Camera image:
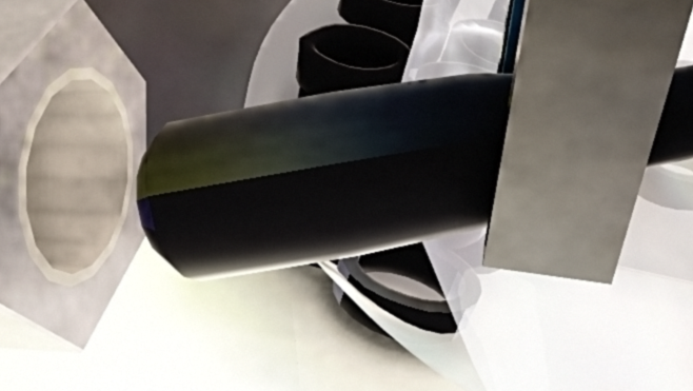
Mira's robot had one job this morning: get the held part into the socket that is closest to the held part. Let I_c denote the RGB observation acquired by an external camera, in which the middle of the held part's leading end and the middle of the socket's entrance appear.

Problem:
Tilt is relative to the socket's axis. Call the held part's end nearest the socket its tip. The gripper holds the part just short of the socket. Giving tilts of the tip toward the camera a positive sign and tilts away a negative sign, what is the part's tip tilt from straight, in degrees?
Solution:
-7°
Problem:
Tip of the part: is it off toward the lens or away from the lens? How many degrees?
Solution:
Away from the lens, 7°
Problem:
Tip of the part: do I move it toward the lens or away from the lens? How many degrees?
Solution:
Toward the lens, 7°
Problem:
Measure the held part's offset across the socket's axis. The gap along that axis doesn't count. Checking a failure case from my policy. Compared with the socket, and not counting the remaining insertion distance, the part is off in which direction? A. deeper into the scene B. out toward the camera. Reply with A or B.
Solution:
A
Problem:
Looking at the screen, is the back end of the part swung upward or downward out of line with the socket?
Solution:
upward
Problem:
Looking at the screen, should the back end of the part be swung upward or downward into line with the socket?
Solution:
downward
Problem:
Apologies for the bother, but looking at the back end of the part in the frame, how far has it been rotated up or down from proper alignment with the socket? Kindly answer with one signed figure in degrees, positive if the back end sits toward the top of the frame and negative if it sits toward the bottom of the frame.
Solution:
+11°
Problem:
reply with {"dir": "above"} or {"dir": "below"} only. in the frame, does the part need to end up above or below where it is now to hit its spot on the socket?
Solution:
{"dir": "above"}
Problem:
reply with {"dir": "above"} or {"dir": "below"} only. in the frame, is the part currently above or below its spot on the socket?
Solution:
{"dir": "below"}
